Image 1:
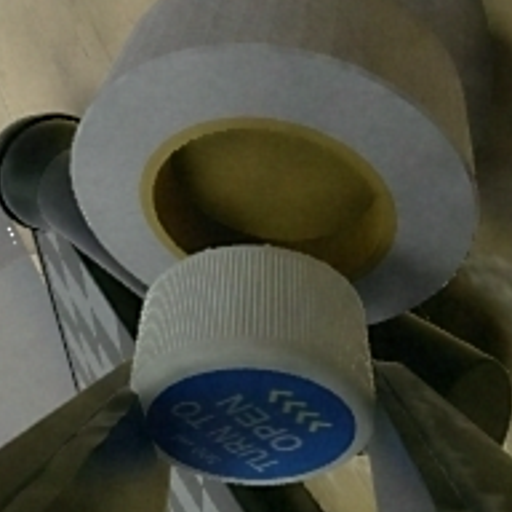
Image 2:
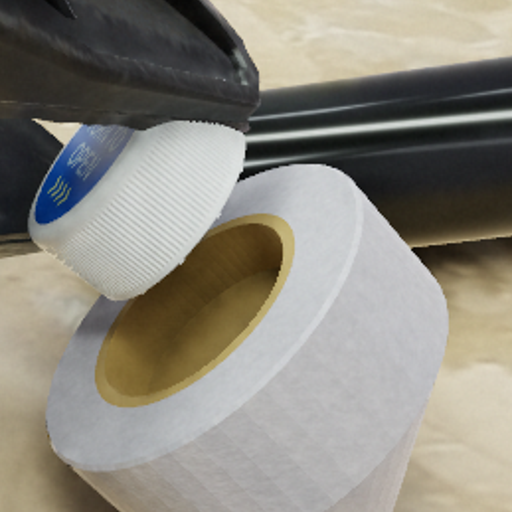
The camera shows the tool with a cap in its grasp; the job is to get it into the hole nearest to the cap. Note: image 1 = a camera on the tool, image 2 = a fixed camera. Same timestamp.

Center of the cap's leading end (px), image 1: (253, 318)
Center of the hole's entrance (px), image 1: (264, 216)
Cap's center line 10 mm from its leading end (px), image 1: (251, 387)
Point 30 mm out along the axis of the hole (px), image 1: (220, 442)
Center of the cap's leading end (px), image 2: (172, 214)
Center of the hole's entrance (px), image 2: (190, 307)
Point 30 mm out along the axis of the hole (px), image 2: (44, 158)
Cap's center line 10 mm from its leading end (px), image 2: (119, 173)
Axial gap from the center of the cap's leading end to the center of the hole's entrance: 8.2 mm
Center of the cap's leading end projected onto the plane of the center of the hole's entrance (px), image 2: (208, 252)
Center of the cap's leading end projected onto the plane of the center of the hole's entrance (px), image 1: (261, 270)
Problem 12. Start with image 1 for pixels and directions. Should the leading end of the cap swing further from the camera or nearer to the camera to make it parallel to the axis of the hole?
Nearer
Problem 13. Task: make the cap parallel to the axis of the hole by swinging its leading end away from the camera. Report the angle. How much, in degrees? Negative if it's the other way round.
-4
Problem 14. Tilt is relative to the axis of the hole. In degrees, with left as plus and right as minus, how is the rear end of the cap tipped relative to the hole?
-7°
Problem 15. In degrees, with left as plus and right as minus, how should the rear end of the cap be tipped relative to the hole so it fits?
+7°
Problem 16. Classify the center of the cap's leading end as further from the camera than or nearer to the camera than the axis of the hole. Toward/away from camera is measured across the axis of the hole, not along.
Further
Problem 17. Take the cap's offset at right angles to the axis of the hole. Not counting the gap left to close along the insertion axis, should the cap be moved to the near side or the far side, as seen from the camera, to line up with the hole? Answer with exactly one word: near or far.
near
